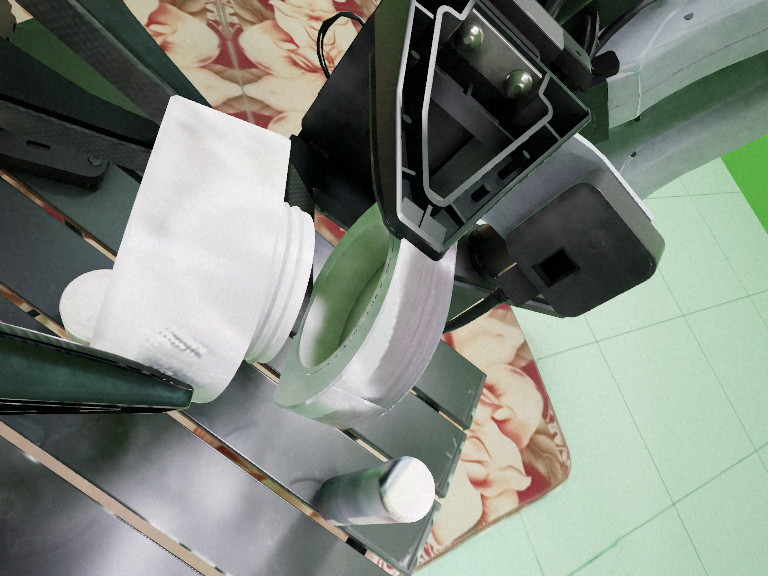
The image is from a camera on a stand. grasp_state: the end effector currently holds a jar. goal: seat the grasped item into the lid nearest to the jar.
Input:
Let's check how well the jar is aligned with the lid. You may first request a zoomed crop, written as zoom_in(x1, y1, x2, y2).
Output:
zoom_in(90, 100, 540, 550)
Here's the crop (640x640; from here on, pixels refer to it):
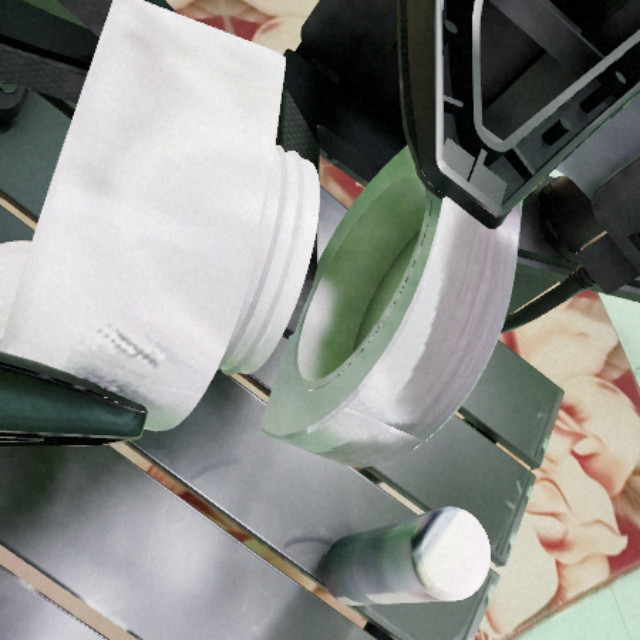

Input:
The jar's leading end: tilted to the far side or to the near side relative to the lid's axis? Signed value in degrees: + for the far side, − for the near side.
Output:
5

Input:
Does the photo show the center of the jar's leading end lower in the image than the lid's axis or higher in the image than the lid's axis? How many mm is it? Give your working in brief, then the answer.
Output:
Leading end at [272, 265], lid at [356, 274]
Gap along the axis ≈ 12.6 mm
Pushed straight in, it lands at [338, 299]
Its miss has a component of 30.9 px toward the bottom of the picture
Scale that way ≈ 5.99 px/mm
Offset = 30.9 / 5.99 = 5.2 mm
Final answer: Lower, 5.2 mm

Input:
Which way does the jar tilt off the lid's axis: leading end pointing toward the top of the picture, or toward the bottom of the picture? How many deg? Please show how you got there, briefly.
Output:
Leading end at [272, 265]
30 mm back along its center line: [73, 208]
If it were straight, that would be at [91, 169]
The difference has a component of 41.3 px toward the bottom of the picture
At about 6.99 px/mm, that's 41.3 / 6.99 = 5.9 mm
Its back end leans asin(5.9 / 30) = 11° that way, so its leading end points toward the top of the picture
Final answer: Up, 11 degrees

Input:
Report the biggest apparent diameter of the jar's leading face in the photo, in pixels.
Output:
222 px

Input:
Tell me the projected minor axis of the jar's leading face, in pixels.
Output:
61 px

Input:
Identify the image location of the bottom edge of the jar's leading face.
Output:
[239, 369]

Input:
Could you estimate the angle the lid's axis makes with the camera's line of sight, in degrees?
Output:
72 degrees

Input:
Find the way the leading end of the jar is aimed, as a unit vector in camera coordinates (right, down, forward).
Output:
[0.85, 0.27, 0.45]

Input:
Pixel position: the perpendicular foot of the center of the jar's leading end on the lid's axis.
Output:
[290, 238]
